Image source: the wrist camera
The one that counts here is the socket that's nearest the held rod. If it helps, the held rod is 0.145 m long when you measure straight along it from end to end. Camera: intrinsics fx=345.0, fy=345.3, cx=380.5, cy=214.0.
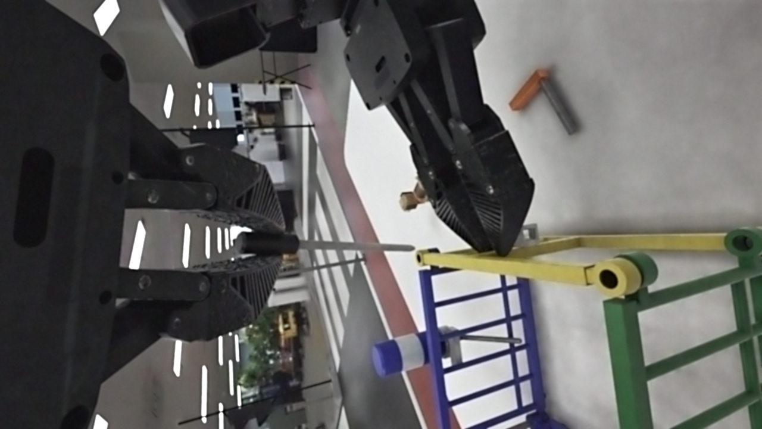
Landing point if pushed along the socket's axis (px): (417, 247)
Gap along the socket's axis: 3.2 mm
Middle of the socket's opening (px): (418, 258)

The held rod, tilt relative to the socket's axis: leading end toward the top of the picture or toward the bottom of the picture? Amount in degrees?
7 deg down

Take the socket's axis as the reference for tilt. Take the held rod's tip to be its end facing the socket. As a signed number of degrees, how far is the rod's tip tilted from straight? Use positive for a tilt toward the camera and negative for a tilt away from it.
-25°

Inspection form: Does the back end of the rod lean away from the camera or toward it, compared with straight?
The back end leans 25° toward the camera.
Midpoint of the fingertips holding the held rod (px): (272, 243)

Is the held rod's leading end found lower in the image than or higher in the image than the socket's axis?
Higher
